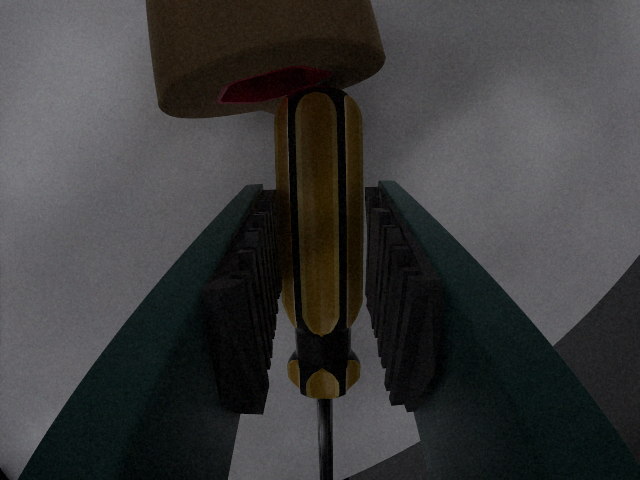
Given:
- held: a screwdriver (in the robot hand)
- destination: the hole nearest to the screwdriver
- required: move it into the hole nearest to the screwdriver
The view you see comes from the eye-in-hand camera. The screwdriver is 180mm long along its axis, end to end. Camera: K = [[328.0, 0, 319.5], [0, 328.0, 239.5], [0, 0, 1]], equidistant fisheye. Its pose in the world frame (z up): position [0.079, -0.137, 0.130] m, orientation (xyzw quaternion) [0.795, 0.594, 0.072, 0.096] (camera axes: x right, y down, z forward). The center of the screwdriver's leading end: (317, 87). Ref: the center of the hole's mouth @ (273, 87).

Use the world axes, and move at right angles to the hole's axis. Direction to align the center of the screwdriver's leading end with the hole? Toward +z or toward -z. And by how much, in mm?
+z, 6.7 mm
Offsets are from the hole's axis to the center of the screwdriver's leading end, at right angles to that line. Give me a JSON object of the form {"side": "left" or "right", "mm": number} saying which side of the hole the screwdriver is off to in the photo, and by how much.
{"side": "right", "mm": 9.8}
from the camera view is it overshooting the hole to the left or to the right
to the right
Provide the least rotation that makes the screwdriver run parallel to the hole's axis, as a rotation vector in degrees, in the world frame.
[0, 1, 10]
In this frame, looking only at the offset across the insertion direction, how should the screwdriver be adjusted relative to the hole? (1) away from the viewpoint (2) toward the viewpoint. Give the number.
2
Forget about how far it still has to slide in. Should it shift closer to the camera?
Yes
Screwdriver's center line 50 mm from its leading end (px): (322, 289)
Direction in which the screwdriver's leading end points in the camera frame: [-0.02, -0.97, -0.22]
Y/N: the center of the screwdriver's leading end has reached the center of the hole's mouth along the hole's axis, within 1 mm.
Yes
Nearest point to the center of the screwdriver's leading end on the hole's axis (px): (273, 89)
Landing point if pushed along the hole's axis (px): (316, 84)
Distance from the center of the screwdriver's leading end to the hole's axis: 11.7 mm
